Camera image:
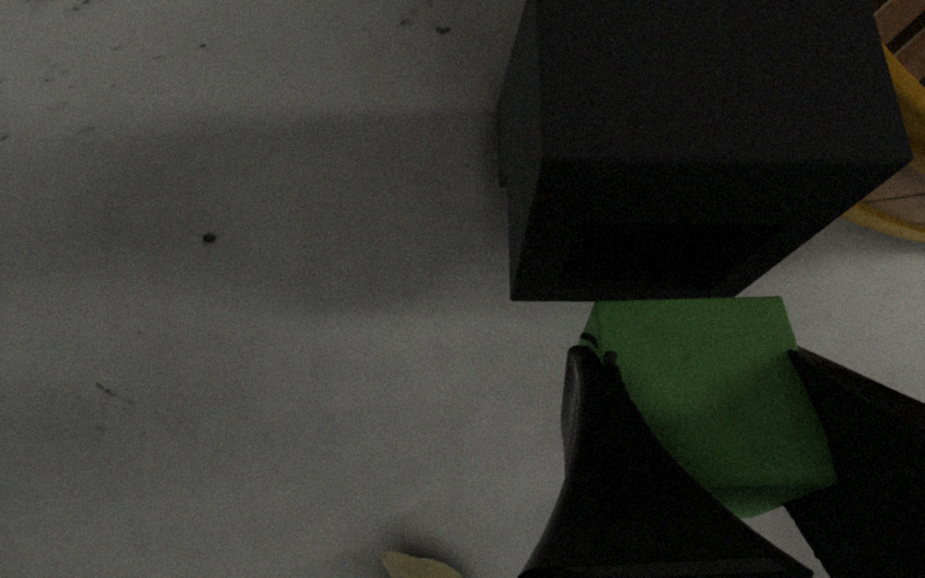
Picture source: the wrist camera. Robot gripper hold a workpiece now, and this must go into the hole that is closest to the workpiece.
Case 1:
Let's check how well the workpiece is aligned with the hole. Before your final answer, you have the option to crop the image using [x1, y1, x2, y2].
[515, 160, 925, 570]
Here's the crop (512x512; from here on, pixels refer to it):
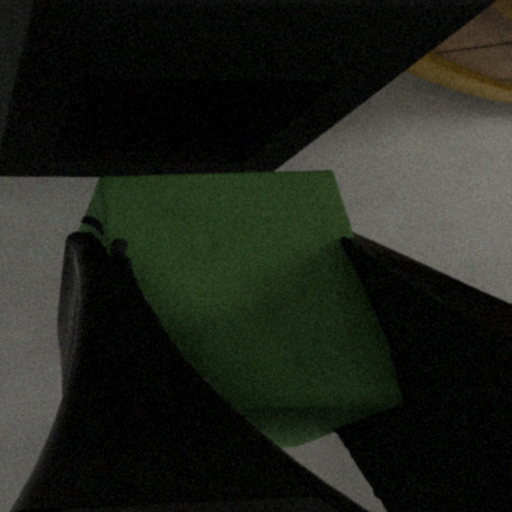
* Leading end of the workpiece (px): (183, 219)
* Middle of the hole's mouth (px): (175, 126)
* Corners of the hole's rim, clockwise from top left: (83, 78), (341, 79), (245, 162), (48, 161)
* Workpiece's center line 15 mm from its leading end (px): (203, 307)
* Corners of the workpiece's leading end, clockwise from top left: (97, 173), (336, 165), (249, 255), (61, 262)
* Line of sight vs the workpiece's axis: 67 degrees
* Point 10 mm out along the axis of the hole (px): (181, 181)
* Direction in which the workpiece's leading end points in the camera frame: [-0.04, -0.87, 0.49]
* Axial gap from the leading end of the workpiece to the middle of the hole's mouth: 16 mm
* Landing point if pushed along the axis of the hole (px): (173, 127)
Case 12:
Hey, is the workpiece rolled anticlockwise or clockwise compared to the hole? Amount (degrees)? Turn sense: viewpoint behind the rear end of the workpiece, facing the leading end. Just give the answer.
Clockwise, 1 degree
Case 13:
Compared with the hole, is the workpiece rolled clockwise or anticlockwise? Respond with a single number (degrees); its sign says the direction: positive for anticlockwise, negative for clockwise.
-1
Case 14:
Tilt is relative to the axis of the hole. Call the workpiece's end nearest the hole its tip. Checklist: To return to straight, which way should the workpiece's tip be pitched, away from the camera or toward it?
The tip should be pitched 9° toward the camera.
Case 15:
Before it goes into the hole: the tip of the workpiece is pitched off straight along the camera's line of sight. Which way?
Away from the lens
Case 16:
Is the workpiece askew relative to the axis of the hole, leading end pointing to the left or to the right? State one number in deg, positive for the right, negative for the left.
-6
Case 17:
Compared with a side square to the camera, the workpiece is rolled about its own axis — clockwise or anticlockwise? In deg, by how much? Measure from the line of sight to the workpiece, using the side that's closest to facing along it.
Clockwise, 21 degrees
